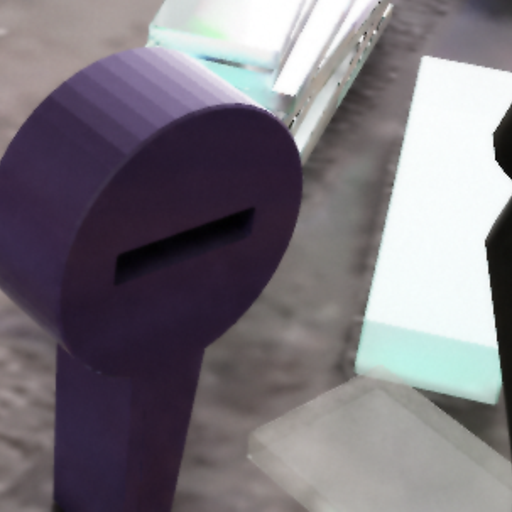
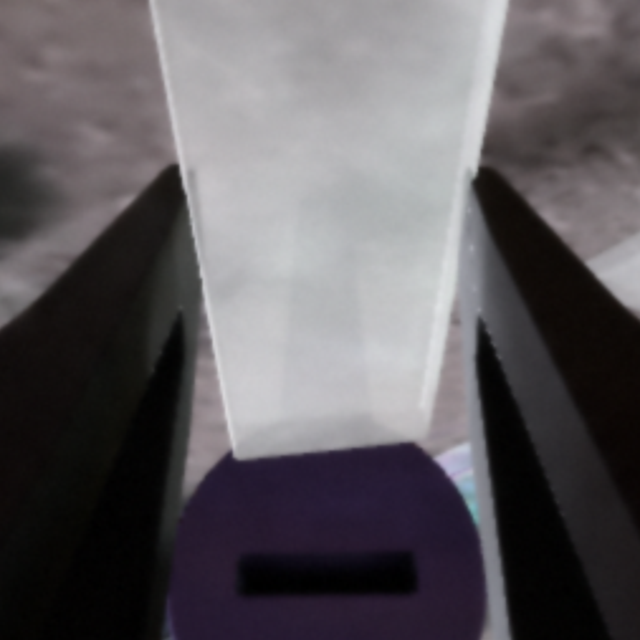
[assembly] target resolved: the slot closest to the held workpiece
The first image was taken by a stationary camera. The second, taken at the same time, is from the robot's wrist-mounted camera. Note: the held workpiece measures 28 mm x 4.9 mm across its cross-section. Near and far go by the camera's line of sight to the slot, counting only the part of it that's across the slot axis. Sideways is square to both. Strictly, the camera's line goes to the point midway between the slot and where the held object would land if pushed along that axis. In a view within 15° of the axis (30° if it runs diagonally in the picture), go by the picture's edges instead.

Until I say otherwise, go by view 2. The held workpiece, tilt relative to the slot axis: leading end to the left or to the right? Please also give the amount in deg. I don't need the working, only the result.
0°
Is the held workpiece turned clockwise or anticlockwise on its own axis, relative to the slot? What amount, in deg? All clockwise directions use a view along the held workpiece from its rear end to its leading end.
Anticlockwise, 5°
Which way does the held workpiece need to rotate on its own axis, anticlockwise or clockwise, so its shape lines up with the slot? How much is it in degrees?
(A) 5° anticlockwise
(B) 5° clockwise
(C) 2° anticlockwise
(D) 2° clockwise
B
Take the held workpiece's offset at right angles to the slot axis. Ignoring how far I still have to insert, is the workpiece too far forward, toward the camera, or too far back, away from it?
It's too far back.
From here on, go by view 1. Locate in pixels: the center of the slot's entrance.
(185, 245)
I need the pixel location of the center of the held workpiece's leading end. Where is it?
(314, 408)
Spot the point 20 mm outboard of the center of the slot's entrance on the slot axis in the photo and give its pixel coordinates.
(264, 308)
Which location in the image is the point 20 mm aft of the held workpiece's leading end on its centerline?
(404, 482)
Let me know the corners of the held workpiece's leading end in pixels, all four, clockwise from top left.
(246, 432), (381, 361), (378, 385), (244, 456)
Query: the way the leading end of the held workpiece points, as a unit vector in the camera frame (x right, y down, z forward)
[-0.59, -0.44, 0.67]
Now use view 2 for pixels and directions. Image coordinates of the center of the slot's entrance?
(326, 573)
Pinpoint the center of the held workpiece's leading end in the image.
(330, 433)
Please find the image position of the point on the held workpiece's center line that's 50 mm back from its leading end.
(330, 271)
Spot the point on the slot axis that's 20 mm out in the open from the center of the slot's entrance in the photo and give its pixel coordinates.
(327, 536)
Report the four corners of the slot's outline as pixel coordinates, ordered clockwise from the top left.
(237, 553), (415, 551), (418, 593), (235, 595)
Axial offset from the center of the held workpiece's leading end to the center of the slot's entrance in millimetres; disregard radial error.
34 mm
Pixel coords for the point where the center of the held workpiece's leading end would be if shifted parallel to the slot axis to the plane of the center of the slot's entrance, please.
(329, 509)
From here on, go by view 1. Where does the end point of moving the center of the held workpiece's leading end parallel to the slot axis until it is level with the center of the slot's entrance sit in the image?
(177, 294)
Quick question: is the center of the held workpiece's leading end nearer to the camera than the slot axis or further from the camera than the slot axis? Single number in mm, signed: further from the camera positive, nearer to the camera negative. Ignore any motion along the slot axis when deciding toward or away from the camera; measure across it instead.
7
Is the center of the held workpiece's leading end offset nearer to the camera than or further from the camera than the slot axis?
Further
